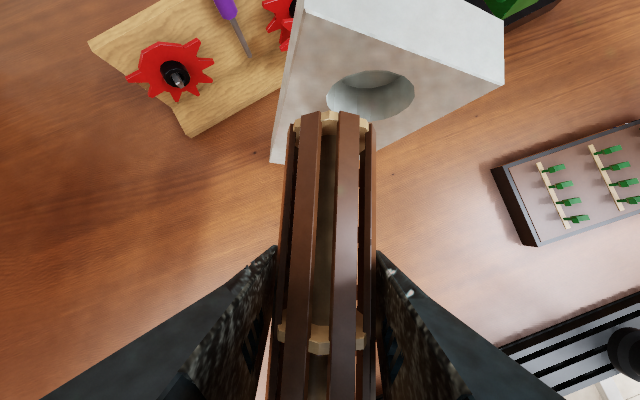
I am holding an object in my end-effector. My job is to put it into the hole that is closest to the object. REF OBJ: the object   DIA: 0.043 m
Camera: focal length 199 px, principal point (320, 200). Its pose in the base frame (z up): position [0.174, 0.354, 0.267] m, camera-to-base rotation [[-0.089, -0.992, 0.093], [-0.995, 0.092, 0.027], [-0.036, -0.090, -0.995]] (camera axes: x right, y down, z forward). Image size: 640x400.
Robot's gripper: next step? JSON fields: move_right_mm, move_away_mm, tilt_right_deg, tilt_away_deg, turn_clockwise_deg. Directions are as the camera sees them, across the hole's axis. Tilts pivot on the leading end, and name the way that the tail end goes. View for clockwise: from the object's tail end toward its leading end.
{"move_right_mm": 17.9, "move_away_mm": 4.9, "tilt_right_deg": -2, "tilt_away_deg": 5, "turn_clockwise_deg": 0}
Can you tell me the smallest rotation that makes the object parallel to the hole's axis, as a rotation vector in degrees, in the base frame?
[-1, -5, -1]
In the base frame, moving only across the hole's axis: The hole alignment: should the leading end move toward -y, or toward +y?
-y
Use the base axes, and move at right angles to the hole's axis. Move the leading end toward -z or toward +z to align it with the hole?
-z
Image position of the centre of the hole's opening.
(368, 101)
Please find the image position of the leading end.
(331, 136)
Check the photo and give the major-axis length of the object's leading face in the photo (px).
88 px
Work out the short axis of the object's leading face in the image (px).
44 px
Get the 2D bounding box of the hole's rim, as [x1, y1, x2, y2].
[326, 70, 414, 121]
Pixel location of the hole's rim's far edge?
(364, 121)
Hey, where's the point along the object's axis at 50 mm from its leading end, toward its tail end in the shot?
(326, 236)
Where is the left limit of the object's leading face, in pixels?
(289, 136)
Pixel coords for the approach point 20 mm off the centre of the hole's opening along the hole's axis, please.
(366, 137)
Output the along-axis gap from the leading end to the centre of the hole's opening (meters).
0.0216 m
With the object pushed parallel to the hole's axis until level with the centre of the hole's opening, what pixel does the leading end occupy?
(333, 95)
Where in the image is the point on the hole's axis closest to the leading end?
(366, 140)
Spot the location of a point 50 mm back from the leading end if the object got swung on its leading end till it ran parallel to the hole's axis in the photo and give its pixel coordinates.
(324, 236)
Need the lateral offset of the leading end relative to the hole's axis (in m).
0.0186 m
